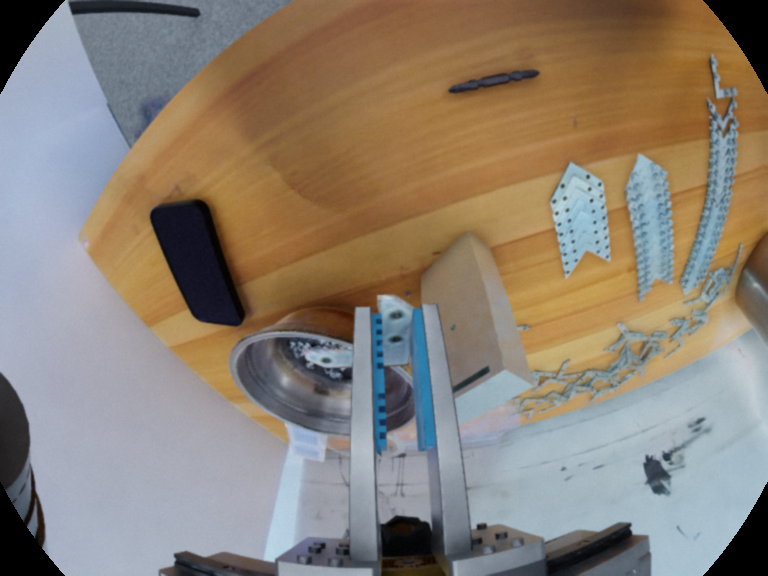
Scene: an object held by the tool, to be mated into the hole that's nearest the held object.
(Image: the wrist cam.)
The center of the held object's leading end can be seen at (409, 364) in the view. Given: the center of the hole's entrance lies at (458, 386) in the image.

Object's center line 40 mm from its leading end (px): (338, 329)
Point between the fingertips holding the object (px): (395, 323)
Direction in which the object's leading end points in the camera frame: [0.72, 0.47, 0.52]
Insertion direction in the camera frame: [0.81, 0.49, 0.31]
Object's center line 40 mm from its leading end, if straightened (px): (331, 324)
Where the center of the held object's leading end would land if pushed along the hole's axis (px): (461, 388)

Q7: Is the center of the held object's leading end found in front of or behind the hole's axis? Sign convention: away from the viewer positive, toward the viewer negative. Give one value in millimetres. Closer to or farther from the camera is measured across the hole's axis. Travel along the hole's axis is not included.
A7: -2.2

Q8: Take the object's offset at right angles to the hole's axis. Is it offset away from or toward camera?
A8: Toward

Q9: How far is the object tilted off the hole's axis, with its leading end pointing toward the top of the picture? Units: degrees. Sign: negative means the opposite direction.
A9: 1

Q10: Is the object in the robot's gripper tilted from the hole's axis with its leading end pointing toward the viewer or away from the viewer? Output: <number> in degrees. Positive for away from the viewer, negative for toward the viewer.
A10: 13

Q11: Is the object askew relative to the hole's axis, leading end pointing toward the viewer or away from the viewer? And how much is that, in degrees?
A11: Away, 13°

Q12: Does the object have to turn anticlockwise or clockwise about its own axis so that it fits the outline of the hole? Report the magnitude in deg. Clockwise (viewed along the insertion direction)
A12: Anticlockwise, 1°
